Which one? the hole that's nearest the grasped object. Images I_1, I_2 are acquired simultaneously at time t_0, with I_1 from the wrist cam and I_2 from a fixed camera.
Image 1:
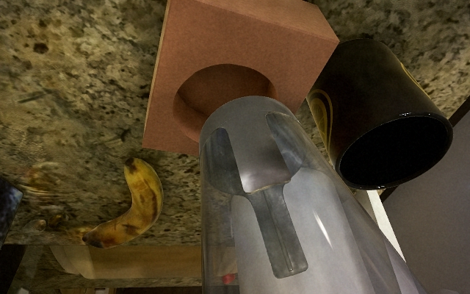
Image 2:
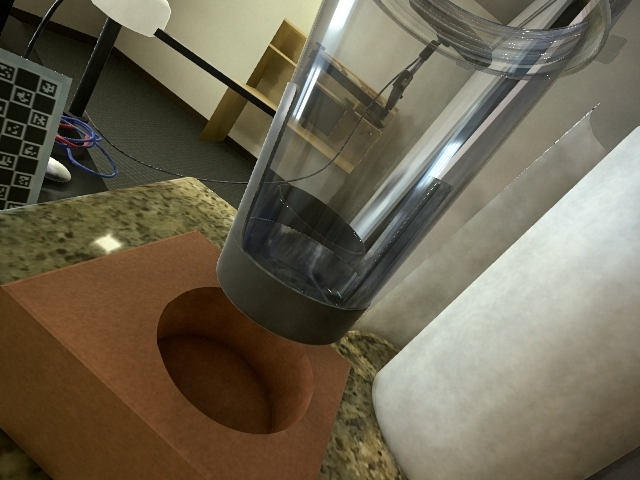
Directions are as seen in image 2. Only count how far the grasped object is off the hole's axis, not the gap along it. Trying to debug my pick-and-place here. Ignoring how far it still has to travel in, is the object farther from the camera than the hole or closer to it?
Farther
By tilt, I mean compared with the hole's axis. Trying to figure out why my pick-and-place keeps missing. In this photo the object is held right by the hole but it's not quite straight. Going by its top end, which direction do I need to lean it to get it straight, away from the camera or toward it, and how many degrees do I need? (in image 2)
Toward the camera, 2.9°
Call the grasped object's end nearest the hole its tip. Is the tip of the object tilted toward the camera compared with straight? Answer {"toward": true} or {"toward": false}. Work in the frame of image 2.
{"toward": true}
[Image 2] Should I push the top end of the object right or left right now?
Right
